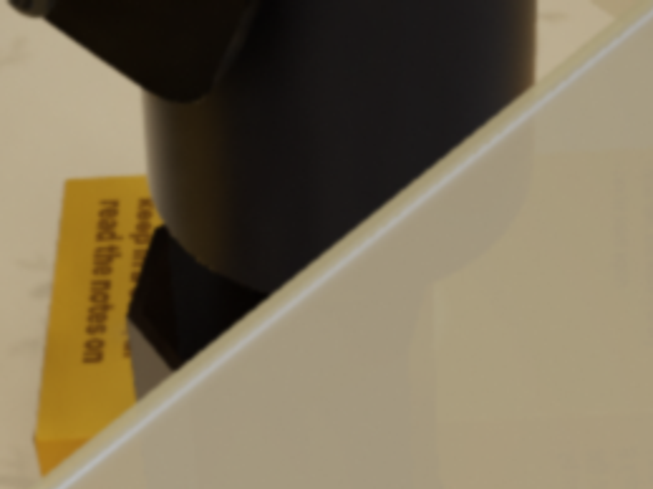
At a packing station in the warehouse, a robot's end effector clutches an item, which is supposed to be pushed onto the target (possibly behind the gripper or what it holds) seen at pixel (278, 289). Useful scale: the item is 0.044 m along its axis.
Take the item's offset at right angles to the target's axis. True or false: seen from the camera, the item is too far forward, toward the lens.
True
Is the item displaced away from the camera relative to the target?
No
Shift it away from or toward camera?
Away
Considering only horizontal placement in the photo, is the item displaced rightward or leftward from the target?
It's displaced rightward.
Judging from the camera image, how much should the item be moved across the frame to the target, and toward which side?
6.3 mm toward the left
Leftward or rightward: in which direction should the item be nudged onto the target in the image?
Leftward
